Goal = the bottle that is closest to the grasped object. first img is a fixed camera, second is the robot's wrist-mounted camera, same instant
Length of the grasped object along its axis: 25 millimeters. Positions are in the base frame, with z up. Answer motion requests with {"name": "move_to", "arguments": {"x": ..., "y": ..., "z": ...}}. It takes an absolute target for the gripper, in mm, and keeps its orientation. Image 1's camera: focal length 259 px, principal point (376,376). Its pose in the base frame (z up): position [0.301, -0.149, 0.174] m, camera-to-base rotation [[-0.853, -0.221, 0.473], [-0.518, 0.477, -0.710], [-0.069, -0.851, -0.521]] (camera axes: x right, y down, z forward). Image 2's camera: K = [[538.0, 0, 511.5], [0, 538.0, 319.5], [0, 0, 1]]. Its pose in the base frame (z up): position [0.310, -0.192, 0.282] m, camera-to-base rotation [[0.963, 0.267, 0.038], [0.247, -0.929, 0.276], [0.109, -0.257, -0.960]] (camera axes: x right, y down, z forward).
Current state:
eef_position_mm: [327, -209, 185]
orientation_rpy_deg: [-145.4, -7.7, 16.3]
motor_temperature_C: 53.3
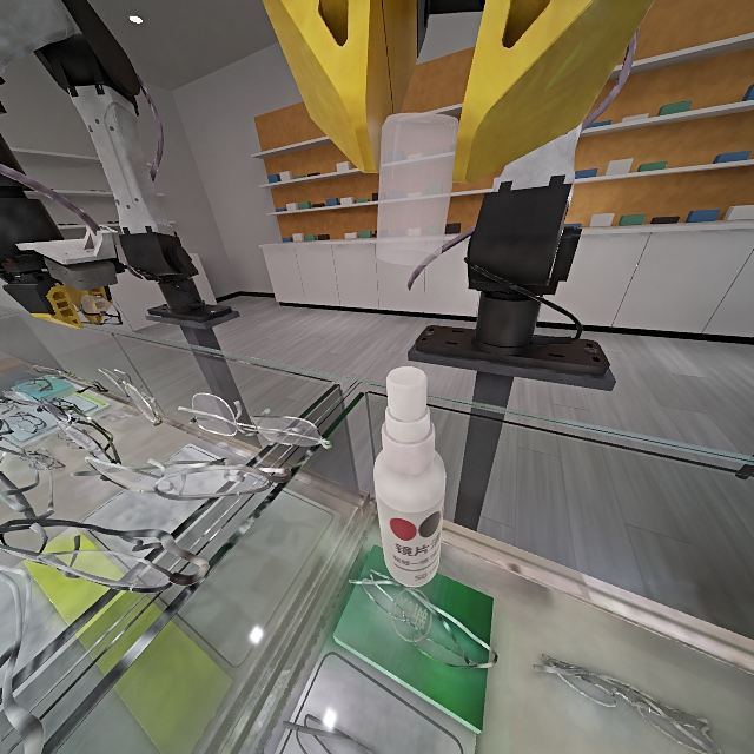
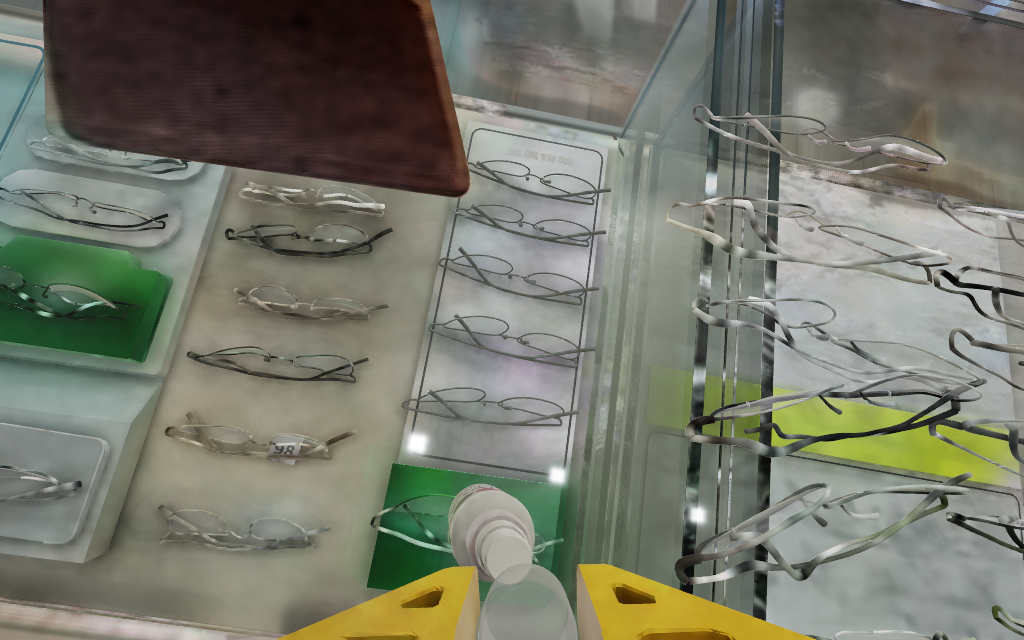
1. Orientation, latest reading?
[-145.4, -7.7, 16.3]
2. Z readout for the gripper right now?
185 mm
